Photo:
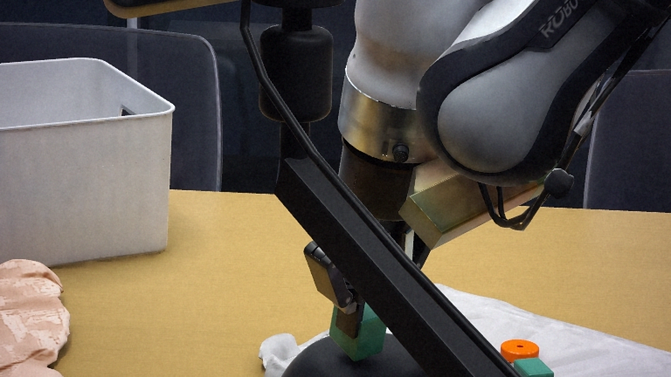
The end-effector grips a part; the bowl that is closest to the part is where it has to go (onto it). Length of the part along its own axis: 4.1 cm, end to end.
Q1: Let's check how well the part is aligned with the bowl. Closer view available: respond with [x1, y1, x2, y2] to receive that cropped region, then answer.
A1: [230, 127, 480, 377]
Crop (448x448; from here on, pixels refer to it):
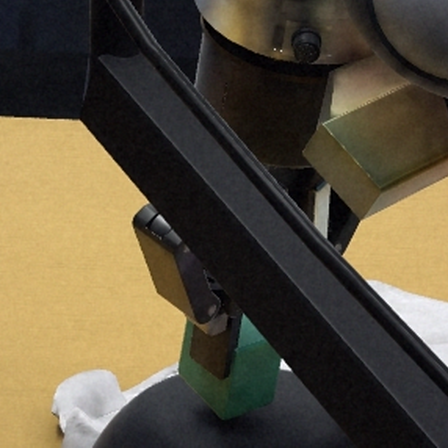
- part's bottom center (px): (224, 388)
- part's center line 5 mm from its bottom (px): (226, 380)
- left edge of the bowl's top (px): (149, 399)
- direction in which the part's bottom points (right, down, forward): [-0.14, 0.81, 0.57]
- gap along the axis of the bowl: 12.7 mm
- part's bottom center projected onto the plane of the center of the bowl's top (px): (223, 414)
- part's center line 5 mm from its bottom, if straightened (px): (224, 378)

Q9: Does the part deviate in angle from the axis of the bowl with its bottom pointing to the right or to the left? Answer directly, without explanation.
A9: left

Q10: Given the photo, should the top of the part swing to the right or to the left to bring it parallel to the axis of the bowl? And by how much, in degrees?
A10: 7.0° left

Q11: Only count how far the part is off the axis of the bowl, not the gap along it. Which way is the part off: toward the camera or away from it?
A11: Toward the camera, 14.3 mm.

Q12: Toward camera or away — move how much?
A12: 14.3 mm away from the camera.

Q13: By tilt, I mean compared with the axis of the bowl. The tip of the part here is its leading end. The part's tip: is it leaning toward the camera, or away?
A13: away

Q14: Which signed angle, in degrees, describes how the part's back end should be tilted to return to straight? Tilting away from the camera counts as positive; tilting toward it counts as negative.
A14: +17.7°
